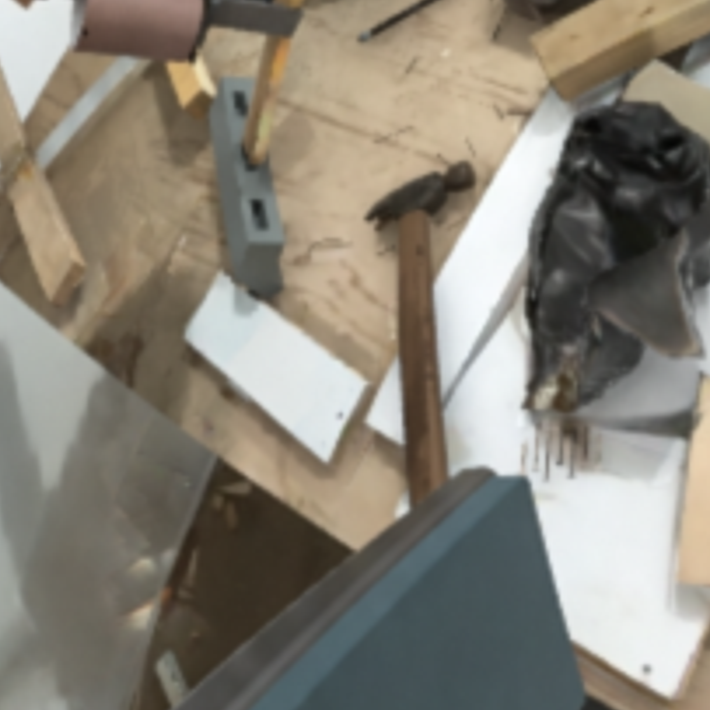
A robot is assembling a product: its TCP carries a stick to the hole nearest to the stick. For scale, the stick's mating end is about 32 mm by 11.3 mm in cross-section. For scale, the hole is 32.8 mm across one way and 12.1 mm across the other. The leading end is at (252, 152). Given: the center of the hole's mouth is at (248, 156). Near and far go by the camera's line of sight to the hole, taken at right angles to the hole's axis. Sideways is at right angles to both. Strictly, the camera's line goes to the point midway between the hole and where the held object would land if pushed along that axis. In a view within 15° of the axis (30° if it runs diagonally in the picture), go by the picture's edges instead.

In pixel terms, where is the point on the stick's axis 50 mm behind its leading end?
(263, 101)
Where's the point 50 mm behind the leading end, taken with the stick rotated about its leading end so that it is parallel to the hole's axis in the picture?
(270, 105)
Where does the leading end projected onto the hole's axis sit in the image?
(250, 151)
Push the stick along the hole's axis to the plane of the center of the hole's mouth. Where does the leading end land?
(250, 157)
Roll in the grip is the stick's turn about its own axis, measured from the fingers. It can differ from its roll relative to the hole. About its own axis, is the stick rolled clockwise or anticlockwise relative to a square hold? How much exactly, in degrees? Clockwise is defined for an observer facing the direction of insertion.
Hard to tell from this view: somewhere between 10° clockwise and 21° anticlockwise. A closer look or another angle would help.
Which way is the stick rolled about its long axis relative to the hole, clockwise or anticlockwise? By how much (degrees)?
Unclear from this view: somewhere between 5° clockwise and 25° anticlockwise. I'd look again from closer, or from another side.
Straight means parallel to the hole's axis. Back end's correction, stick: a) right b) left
a
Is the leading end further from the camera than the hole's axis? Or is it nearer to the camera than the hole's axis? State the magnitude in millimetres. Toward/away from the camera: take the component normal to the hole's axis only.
Hard to tell from this view: somewhere between 14.0 mm nearer and 3.0 mm further. I'd look again from closer, or from another side.
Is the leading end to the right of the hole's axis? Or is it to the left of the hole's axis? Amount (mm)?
Can't tell exactly from this view: probably between 2.0 mm left and 12.0 mm right. A closer look or another angle would help.
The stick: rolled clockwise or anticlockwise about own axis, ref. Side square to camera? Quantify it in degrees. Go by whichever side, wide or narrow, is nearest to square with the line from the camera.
Hard to tell from this view: probably between 3° clockwise and 27° anticlockwise. I'd look again from closer, or from another side.
